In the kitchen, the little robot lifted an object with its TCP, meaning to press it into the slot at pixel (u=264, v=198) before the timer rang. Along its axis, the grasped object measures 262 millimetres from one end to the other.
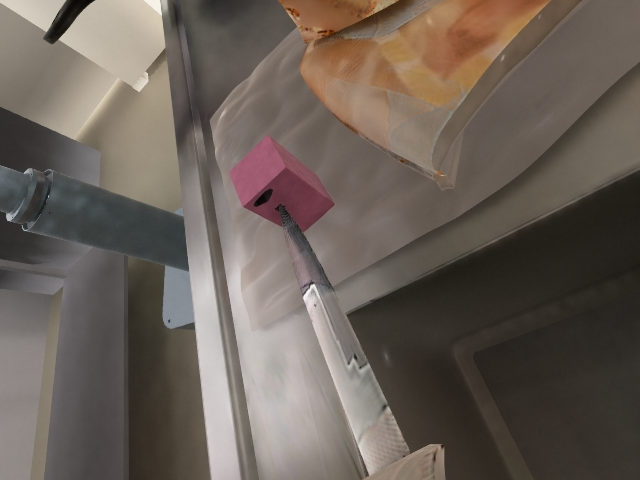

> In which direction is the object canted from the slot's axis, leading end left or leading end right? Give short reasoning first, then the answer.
Leading end at (280, 205)
50 mm back along its center line: (308, 268)
If it were straight, that would be at (312, 270)
The difference has a component of 3.2 px left
At about 1.91 px/mm, that's 3.2 / 1.91 = 1.7 mm
Its tail end leans asin(1.7 / 50) = 2° that way, so its leading end points right
Final answer: right

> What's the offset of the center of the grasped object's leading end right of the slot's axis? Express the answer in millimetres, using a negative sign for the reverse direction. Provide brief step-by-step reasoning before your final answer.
Leading end at (280, 205), slot at (264, 198)
Gap along the axis ≈ 7.3 mm
Pushed straight in, it lands at (276, 197)
Its miss has a component of 11.5 px right
Scale that way ≈ 1.63 px/mm
Offset = 11.5 / 1.63 = 7.1 mm
Final answer: +7.1

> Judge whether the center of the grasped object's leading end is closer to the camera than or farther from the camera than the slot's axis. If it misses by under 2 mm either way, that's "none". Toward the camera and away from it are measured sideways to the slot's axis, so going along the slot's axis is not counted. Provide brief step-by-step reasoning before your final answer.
Leading end at (280, 205), slot at (264, 198)
Gap along the axis ≈ 7.3 mm
Pushed straight in, it lands at (276, 197)
Its miss has a component of 4.5 px farther from the camera
Scale that way ≈ 1.12 px/mm
Offset = 4.5 / 1.12 = 4.0 mm
Final answer: farther
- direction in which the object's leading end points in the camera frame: [-0.36, -0.71, 0.61]
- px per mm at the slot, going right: 1.6
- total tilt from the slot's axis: 5°
